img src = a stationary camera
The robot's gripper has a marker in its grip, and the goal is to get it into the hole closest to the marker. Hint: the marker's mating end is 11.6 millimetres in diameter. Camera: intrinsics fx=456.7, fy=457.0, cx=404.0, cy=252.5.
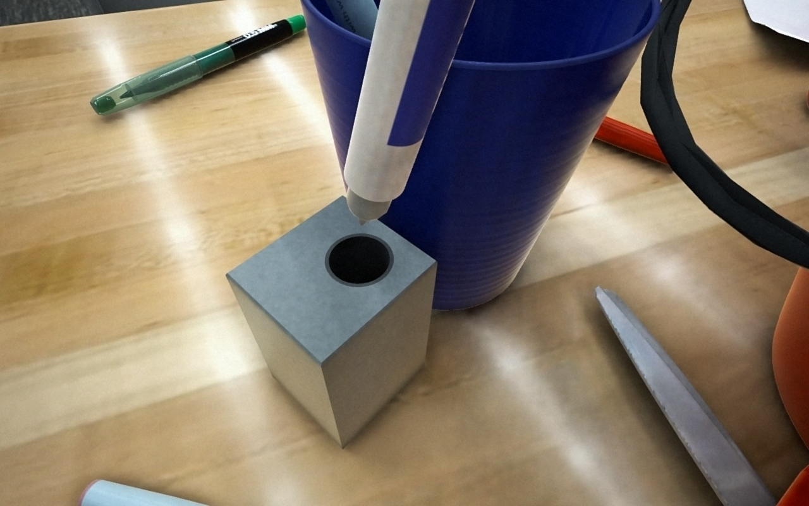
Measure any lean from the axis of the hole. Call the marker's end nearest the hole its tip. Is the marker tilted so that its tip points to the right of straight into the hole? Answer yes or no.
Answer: no

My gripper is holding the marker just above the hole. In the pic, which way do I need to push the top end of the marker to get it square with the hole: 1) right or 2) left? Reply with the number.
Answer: 2

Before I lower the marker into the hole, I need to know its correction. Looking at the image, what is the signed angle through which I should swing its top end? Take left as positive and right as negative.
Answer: 12°

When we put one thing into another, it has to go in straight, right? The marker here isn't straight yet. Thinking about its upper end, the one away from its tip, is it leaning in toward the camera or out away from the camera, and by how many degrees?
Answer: In toward the camera, 8 degrees.

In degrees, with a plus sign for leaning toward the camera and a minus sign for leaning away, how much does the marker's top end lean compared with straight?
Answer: +8°

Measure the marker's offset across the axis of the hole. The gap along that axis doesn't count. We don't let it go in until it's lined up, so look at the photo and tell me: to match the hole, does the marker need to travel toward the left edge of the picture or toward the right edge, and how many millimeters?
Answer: Toward the left edge, 1.0 mm

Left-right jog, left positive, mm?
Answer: 1.0 mm
